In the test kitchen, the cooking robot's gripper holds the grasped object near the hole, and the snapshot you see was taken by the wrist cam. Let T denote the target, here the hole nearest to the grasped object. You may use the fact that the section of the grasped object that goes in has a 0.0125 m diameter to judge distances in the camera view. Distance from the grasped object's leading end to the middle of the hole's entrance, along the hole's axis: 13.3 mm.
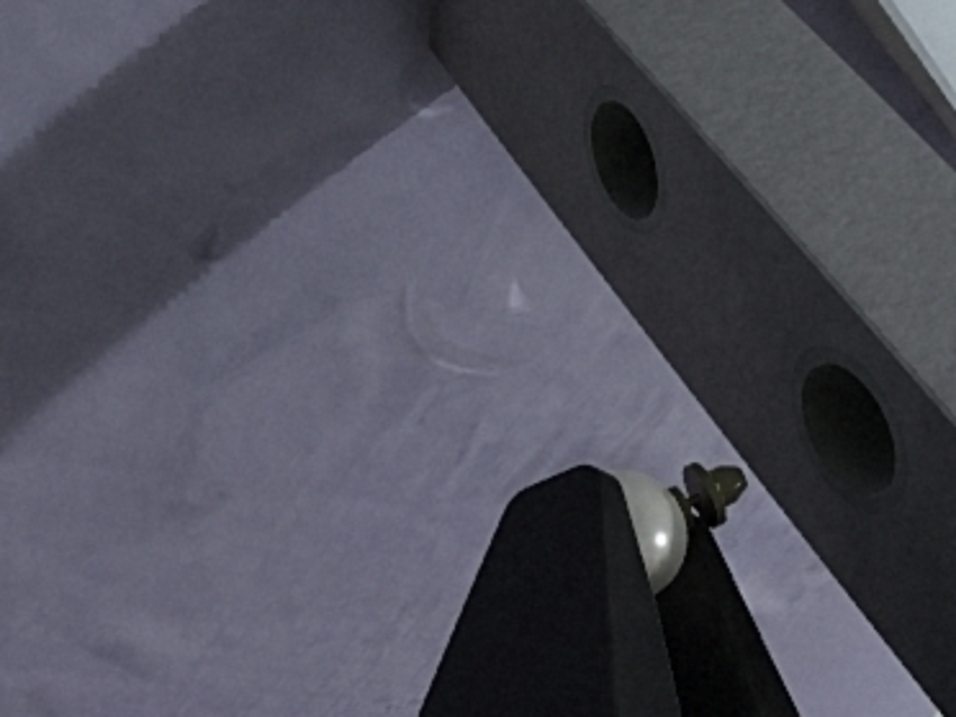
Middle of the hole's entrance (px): [846, 431]
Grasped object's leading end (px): [743, 476]
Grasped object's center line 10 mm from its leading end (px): [655, 519]
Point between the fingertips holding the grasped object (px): [593, 502]
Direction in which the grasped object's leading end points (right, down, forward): [0.83, -0.40, 0.38]
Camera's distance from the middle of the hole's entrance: 13.4 cm
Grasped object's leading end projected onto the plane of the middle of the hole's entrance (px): [844, 426]

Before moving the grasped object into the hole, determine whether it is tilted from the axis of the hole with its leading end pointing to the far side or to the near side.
Near side

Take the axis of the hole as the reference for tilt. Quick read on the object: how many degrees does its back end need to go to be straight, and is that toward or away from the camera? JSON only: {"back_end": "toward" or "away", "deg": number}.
{"back_end": "toward", "deg": 8}

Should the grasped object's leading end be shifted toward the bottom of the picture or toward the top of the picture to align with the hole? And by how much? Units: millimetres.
Down, 0.5 mm
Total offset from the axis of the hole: 0.5 mm
